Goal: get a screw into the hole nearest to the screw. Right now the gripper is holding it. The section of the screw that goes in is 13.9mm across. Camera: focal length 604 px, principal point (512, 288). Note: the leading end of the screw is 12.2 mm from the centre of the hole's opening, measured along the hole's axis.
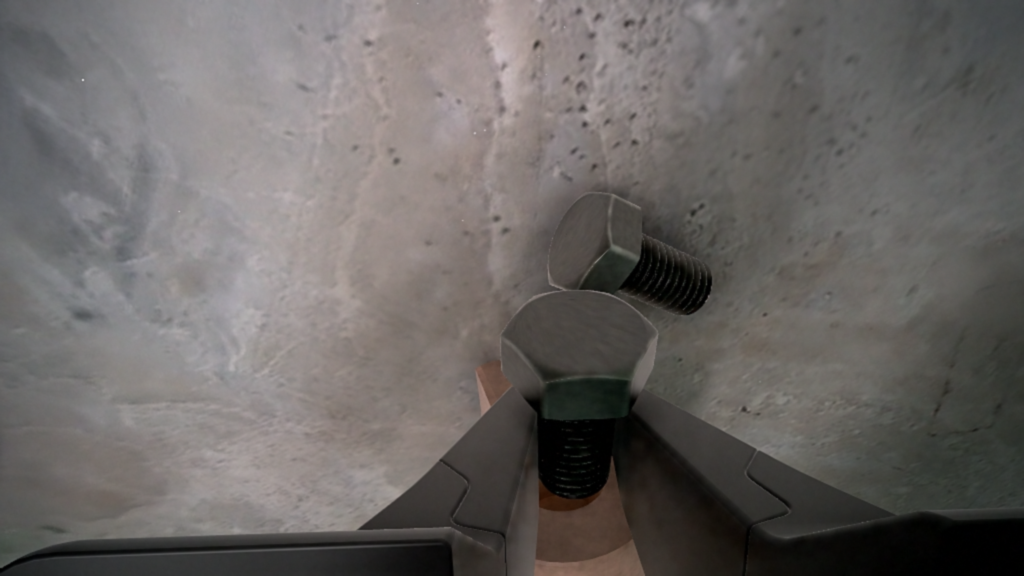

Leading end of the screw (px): (573, 471)
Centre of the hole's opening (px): (560, 471)
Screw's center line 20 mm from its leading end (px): (577, 392)
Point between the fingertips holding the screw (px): (562, 412)
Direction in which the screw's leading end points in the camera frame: [0.02, 0.82, 0.57]
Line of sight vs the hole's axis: 39°
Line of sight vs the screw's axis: 39°
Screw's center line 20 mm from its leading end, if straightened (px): (570, 391)
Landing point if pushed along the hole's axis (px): (574, 512)
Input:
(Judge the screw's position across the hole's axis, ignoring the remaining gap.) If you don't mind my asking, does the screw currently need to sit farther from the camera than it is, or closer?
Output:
farther
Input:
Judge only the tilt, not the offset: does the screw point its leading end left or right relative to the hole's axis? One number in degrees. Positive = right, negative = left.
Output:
-3
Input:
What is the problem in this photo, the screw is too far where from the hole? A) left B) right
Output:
B
